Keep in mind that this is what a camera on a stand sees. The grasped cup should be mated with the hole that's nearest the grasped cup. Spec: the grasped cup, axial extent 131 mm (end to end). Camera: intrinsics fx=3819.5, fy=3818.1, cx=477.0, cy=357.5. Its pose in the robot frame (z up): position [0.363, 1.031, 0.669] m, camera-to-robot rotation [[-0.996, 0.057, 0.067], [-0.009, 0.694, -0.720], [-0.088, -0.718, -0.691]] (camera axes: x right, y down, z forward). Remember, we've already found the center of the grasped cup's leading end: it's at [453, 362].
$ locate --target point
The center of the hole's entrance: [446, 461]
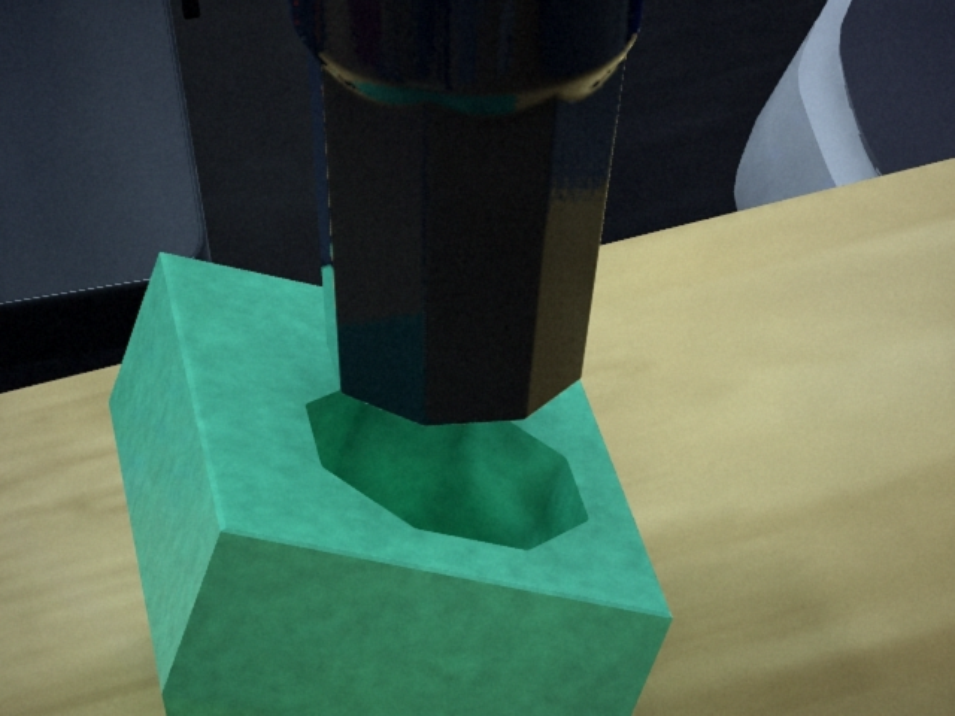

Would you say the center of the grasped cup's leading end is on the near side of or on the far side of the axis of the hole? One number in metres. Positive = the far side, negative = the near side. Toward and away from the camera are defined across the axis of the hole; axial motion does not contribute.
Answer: 0.0057

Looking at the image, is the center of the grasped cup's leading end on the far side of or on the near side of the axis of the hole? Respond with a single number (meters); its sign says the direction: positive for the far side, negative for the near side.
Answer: 0.0057

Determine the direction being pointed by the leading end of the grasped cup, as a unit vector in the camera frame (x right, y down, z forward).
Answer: [-0.03, 0.86, 0.51]

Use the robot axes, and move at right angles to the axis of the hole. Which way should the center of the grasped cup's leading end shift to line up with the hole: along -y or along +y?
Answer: +y

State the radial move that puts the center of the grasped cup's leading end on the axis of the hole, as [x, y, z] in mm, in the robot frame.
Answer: [-5.1, 6.8, -0.2]

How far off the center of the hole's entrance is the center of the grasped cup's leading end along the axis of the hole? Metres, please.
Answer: 0.0196 m

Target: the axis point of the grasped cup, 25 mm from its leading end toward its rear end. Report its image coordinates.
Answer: [456, 257]

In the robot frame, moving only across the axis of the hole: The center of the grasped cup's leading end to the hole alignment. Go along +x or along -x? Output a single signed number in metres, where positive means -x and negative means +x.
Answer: 0.0051

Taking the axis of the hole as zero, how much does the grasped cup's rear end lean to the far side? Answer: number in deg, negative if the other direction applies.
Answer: -6

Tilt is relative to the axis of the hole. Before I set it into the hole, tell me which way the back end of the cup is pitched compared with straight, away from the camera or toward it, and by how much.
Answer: Toward the camera by 6°

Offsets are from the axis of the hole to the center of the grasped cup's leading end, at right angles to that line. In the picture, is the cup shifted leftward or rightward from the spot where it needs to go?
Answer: It's shifted leftward.

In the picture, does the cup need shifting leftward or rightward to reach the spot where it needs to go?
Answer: It needs shifting rightward.

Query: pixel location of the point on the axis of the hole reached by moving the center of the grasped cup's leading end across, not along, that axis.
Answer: [477, 384]

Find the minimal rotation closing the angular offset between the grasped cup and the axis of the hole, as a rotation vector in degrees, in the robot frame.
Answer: [3, -17, -4]

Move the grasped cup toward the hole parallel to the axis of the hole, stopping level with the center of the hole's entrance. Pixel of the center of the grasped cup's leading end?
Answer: [423, 439]
